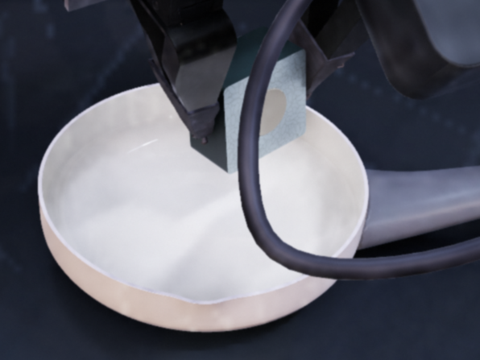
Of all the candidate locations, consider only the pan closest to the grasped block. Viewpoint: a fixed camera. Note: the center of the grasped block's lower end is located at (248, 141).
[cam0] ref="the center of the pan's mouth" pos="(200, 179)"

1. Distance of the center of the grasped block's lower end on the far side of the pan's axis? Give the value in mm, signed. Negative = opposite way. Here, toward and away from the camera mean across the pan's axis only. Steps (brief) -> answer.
Lower end at (248, 141), pan at (200, 179)
Gap along the axis ≈ 4.2 mm
Pushed straight in, it lands at (247, 150)
Its miss has a component of 32.0 px away from the camera
Scale that way ≈ 1.79 px/mm
Offset = 32.0 / 1.79 = 17.9 mm
Final answer: 17.9
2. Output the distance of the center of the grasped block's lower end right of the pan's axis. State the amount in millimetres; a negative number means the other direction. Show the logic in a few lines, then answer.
Lower end at (248, 141), pan at (200, 179)
Gap along the axis ≈ 4.2 mm
Pushed straight in, it lands at (247, 150)
Its miss has a component of 45.1 px right
Scale that way ≈ 2.8 px/mm
Offset = 45.1 / 2.8 = 16.1 mm
Final answer: 16.1
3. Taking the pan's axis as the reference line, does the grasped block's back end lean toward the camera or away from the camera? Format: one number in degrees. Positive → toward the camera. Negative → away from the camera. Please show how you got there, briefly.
If it were straight, the grasped block would be seen about 51° from end-on
It's seen about 53° from end-on
Its back end leans 53 - 51 = 2° away from the camera, so its lower end points toward the camera
Final answer: -2
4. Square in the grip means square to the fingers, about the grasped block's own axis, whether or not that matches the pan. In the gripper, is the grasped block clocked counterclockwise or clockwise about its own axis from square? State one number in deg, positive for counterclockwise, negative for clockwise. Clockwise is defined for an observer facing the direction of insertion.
9
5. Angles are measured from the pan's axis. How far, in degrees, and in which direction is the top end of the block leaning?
5° to the left
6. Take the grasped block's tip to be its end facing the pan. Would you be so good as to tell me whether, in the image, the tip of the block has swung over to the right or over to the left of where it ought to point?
It has swung 5° over to the right.
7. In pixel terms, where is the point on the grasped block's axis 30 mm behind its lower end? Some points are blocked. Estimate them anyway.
(245, 71)
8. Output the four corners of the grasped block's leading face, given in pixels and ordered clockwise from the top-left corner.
(190, 149), (267, 108), (305, 133), (228, 176)
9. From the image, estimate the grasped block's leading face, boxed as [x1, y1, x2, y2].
[190, 108, 305, 176]
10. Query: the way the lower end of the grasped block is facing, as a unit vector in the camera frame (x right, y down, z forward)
[0.04, 0.78, 0.63]
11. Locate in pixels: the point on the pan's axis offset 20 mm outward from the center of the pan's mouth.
(203, 135)
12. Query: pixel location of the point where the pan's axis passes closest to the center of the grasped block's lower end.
(201, 170)
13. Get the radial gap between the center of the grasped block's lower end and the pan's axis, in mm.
24.0 mm
